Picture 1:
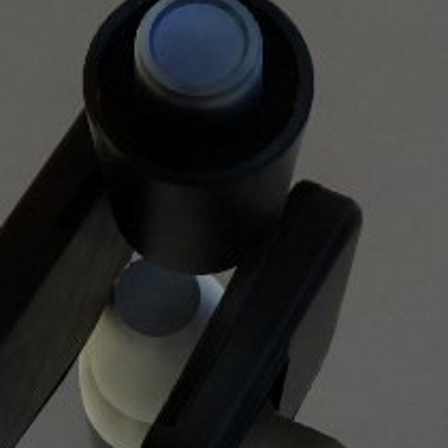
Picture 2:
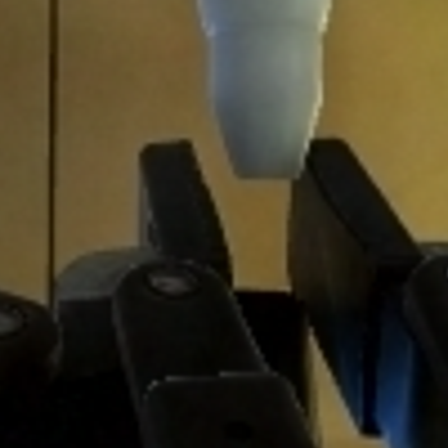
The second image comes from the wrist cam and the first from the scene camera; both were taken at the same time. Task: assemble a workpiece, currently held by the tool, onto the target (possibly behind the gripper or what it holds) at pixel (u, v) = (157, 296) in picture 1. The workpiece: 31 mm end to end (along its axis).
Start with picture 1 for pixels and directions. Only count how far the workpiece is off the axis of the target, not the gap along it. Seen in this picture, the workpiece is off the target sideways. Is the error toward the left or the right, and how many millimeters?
Toward the right, 4.2 mm
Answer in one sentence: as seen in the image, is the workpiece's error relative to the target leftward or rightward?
Its error is rightward.
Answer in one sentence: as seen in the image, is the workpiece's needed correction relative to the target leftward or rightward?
Its needed correction is leftward.
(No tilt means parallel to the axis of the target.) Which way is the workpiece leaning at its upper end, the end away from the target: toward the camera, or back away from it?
Back away from it
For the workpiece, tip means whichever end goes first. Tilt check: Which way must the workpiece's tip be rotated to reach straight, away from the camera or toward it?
The tip must be rotated 5° away from the camera.
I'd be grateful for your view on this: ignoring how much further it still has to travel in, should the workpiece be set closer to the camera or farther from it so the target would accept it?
closer
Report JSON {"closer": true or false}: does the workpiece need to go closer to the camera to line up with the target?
{"closer": true}
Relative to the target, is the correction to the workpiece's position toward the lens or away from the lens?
Toward the lens
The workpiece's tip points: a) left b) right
a
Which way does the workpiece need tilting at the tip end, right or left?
Right
